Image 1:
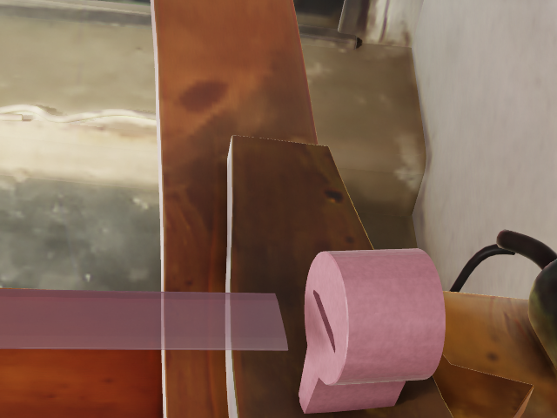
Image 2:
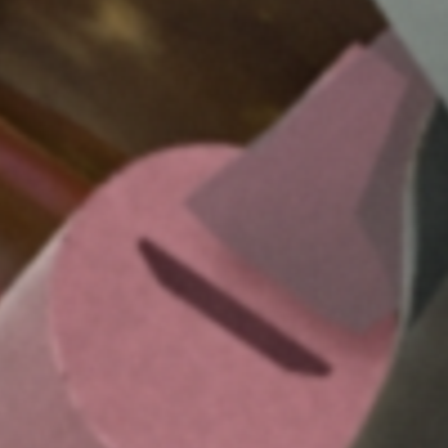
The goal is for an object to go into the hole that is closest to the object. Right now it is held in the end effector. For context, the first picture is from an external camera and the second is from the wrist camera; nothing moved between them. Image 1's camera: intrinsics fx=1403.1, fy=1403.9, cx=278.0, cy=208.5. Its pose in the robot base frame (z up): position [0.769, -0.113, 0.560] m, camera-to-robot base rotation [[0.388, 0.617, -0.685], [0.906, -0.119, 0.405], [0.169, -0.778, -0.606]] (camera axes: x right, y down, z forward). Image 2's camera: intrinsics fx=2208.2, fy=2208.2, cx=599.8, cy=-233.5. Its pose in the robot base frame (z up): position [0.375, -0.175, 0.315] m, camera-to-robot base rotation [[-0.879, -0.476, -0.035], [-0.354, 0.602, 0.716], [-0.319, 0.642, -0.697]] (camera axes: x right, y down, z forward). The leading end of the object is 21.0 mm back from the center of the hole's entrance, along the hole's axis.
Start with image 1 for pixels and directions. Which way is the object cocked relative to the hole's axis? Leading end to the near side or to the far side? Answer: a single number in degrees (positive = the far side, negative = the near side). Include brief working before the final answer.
Leading end at (281, 320)
50 mm back along its center line: (171, 319)
If it were straight, that would be at (172, 325)
The difference has a component of 1.0 px to the far side
At about 0.5 px/mm, that's 1.0 / 0.5 = 2.0 mm
Its tail end leans asin(2.0 / 50) = 2° that way, so its leading end points to the near side
So: -2
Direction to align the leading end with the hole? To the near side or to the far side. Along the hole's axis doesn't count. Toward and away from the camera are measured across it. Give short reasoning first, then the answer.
Image 1: leading end at (281, 320), hole at (324, 318)
Image 2: leading end at (270, 270), hole at (231, 315)
Let g be the gap along the axis, d the offset away from image 1's camera, and s the offset downward in image 1
s ≈ 0.1 mm
In image 1 it looks 19.3 mm out along the axis: 0.95 g + 0.32 d = 19.3
In image 2 it looks 8.8 mm out along the axis: 0.49 g + 0.77 d + 0.42 s = 8.8
Solving: g = 21.0 mm, d = -2.0 mm
So: far side
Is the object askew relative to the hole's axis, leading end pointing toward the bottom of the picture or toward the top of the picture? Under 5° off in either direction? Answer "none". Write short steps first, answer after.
Leading end at (281, 320)
50 mm back along its center line: (171, 319)
If it were straight, that would be at (172, 325)
The difference has a component of 6.3 px toward the top of the picture
At about 2.3 px/mm, that's 6.3 / 2.3 = 2.7 mm
Its tail end leans asin(2.7 / 50) = 3° that way, so its leading end points toward the bottom of the picture
So: none
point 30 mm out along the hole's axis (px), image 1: (261, 321)
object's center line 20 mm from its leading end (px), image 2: (328, 228)
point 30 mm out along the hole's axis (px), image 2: (304, 247)
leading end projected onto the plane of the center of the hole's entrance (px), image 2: (220, 316)
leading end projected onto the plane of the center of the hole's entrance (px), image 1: (326, 318)
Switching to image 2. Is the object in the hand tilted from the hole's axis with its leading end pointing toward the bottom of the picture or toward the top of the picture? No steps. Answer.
up
